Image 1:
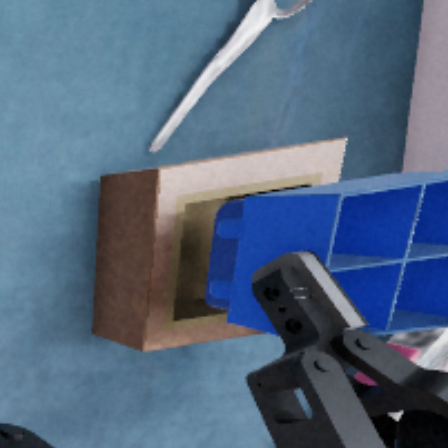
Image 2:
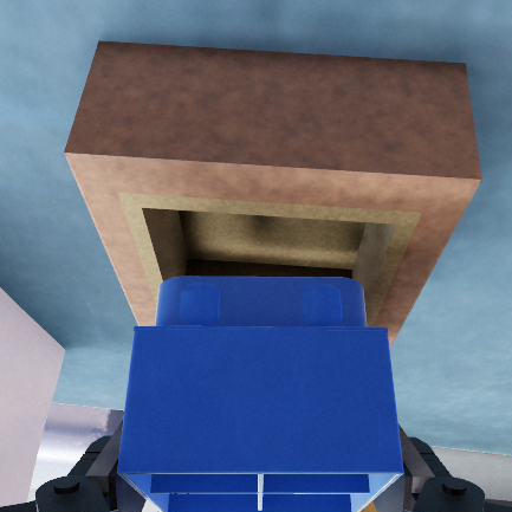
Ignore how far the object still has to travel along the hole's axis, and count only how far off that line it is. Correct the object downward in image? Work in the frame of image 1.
Yes

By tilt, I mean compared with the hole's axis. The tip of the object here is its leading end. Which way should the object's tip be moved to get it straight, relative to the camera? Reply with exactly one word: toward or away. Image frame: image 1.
toward

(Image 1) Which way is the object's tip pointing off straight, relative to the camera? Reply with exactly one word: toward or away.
away
